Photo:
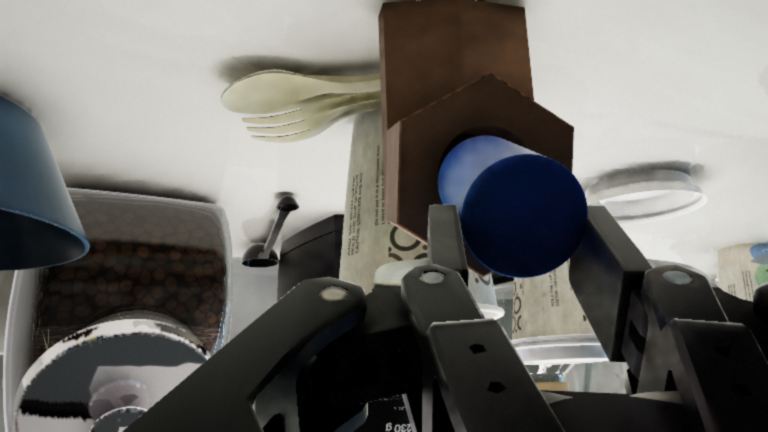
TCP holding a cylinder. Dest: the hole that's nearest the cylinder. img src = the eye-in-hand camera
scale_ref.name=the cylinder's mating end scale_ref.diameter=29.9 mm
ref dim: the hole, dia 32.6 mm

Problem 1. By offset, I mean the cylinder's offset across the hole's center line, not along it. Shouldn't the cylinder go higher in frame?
Yes

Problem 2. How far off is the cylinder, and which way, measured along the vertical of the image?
2.3 mm toward the bottom

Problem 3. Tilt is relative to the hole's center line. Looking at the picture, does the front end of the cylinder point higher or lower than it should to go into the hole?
higher

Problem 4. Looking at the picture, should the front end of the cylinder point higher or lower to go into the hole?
lower

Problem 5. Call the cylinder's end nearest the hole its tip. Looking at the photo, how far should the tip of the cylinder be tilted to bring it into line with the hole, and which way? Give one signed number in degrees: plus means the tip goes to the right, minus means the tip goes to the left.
-5.2°

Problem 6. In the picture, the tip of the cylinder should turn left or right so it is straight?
left

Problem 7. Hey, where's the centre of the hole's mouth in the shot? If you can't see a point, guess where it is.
(486, 175)

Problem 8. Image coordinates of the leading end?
(484, 181)

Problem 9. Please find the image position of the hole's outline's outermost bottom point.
(486, 224)

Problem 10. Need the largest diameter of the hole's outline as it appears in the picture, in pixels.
99 px

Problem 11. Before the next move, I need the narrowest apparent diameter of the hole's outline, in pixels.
97 px

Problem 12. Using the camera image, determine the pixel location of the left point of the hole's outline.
(437, 175)

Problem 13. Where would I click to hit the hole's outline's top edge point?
(487, 125)

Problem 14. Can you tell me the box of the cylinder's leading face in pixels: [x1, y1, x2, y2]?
[437, 135, 530, 227]

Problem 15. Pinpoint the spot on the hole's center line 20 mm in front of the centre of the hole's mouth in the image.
(503, 173)

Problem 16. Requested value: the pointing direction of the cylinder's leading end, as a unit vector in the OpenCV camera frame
[-0.01, -0.19, 0.98]

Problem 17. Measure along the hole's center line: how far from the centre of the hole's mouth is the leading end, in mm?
Unclear when looking along the axis: probably 0 to 11 mm. A side view would help.

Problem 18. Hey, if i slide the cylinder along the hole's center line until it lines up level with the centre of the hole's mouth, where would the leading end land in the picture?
(479, 182)

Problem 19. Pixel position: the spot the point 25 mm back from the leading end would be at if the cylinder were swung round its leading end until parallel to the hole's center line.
(506, 180)
